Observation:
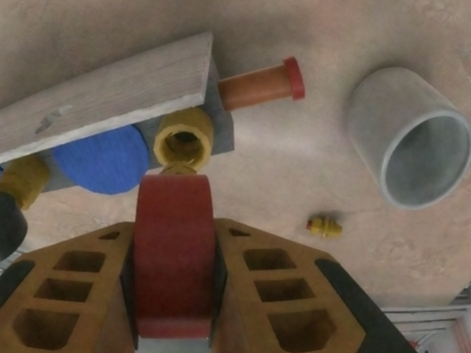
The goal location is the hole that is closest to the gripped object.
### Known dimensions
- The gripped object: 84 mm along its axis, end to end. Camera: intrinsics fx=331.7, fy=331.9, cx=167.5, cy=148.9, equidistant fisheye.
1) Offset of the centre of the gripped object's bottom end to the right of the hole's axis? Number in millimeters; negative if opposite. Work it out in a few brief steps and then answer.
Leading end at (177, 174), hole at (182, 150)
Gap along the axis ≈ 20.8 mm
Pushed straight in, it lands at (183, 150)
Its miss has a component of 1.1 px to the right
Scale that way ≈ 1.99 px/mm
Offset = 1.1 / 1.99 = 0.6 mm
=> 0.6
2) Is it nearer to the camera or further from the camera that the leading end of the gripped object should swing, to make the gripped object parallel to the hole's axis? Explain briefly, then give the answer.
Leading end at (177, 174)
50 mm back along its center line: (178, 237)
If it were straight, that would be at (158, 261)
The difference has a component of 23.6 px nearer to the camera
At about 1.94 px/mm, that's 23.6 / 1.94 = 12.2 mm
Its back end leans asin(12.2 / 50) = 14° that way, so its leading end points further from the camera
=> Nearer
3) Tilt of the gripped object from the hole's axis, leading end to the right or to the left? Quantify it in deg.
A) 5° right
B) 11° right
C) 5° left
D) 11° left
C
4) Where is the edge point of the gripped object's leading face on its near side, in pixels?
(180, 160)
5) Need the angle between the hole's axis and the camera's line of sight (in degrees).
33
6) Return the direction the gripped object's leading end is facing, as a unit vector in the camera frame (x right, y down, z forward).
[0.02, -0.33, 0.94]
